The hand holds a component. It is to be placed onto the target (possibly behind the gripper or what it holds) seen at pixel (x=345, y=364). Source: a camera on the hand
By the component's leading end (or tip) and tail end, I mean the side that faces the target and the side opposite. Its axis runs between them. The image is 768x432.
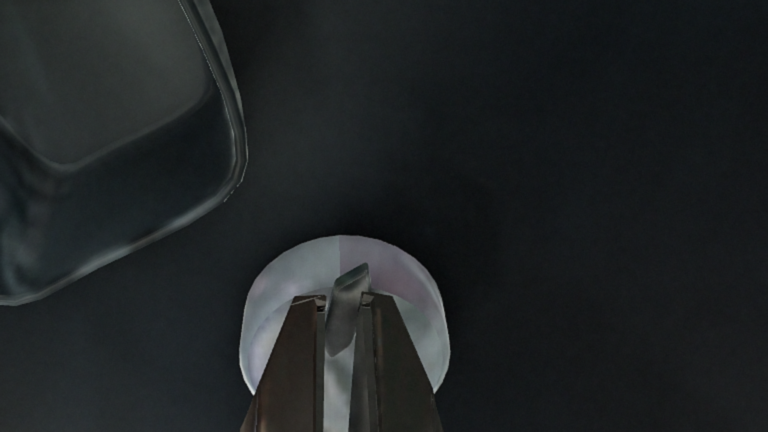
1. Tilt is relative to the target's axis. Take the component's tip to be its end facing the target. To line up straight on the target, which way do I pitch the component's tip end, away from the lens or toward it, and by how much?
Away from the lens, 4°

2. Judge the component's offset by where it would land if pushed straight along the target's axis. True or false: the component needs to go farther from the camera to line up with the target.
True
